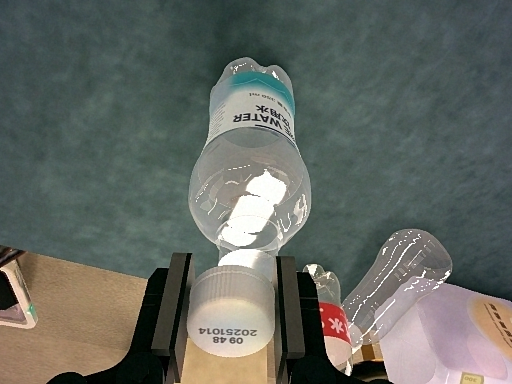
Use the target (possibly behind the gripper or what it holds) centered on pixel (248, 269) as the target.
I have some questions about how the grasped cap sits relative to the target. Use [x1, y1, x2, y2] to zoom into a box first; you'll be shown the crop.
[140, 204, 320, 384]
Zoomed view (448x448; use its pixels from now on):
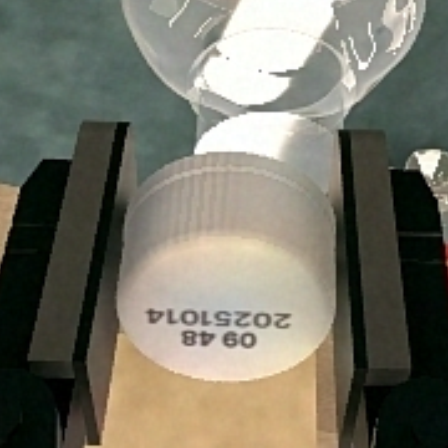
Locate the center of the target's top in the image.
(269, 162)
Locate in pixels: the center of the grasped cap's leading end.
(230, 230)
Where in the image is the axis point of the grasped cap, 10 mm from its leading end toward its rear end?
(227, 285)
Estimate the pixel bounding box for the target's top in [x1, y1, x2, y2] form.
[193, 111, 344, 208]
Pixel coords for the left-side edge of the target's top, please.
(193, 160)
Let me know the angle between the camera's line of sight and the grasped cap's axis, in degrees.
45.8
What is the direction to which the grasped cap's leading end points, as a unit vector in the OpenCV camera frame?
[-0.01, -0.51, 0.86]
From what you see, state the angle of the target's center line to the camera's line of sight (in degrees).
51.0
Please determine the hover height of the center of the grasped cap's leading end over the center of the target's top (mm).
19.1
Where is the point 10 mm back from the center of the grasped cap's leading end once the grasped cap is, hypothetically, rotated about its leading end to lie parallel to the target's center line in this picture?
(227, 292)
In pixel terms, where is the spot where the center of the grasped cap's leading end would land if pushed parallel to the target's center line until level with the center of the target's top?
(236, 128)
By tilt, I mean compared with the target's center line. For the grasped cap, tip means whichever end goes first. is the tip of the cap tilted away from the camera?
yes
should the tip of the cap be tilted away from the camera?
no
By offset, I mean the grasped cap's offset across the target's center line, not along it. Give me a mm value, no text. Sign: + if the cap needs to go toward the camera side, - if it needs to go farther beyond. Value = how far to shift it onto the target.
-8.1
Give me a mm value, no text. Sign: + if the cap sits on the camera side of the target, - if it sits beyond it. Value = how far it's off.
8.1
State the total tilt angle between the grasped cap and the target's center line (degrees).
9.1
